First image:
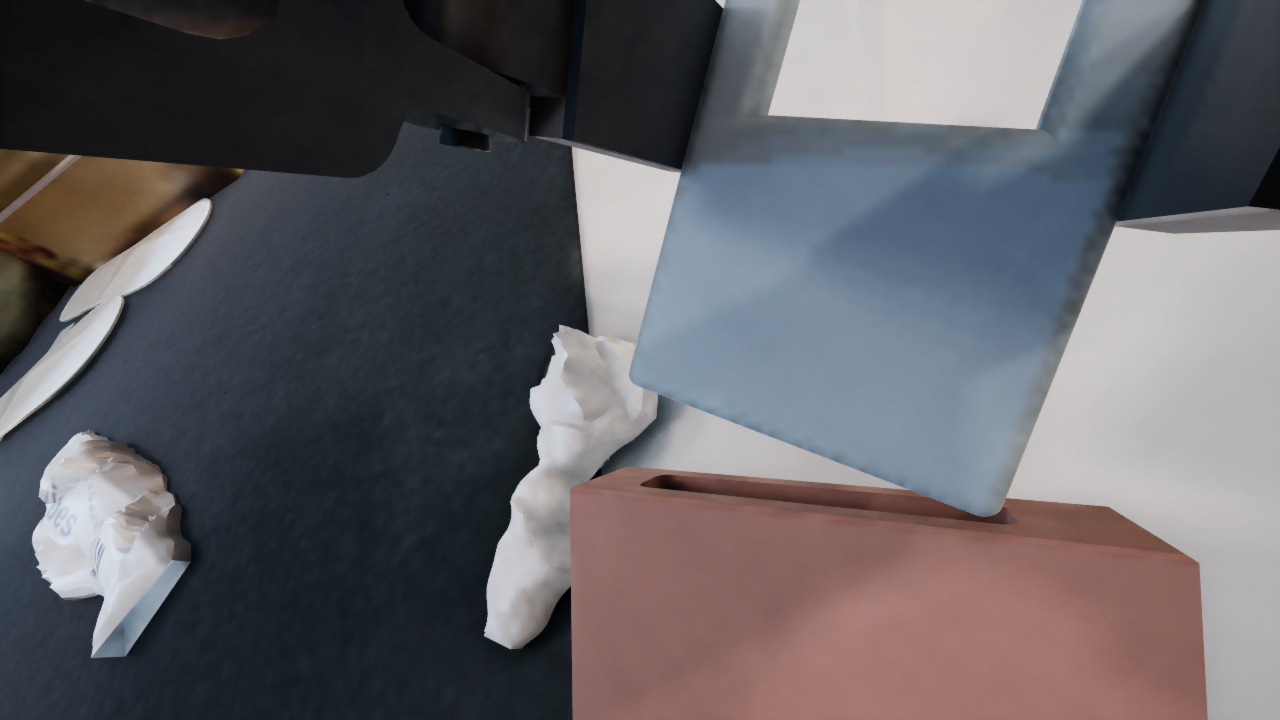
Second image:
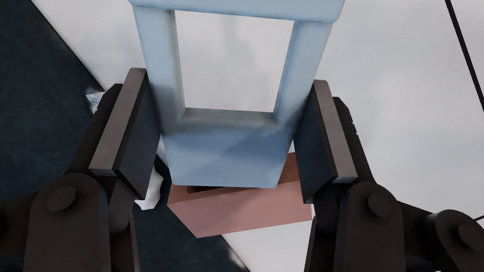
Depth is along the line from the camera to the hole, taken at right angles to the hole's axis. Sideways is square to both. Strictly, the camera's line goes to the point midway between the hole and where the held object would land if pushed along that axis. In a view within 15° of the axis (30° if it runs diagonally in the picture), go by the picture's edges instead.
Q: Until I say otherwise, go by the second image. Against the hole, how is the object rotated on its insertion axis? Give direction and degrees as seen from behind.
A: Clockwise 1.6°

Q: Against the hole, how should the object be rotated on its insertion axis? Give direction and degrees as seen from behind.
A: Anticlockwise 1.6°

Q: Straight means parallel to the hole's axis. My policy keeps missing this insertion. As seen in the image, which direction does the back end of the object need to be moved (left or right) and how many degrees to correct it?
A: Left, 16.7 degrees

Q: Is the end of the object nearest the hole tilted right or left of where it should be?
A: left

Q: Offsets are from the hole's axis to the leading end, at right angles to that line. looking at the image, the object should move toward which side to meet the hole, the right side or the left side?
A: the right side

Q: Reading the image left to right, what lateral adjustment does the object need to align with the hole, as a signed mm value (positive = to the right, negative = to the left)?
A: +3.9 mm

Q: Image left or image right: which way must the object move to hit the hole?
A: Image right

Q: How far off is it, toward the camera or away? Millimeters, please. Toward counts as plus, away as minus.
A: +8.4 mm

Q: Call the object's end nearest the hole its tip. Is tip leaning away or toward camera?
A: away

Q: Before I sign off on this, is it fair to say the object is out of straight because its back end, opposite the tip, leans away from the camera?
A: No
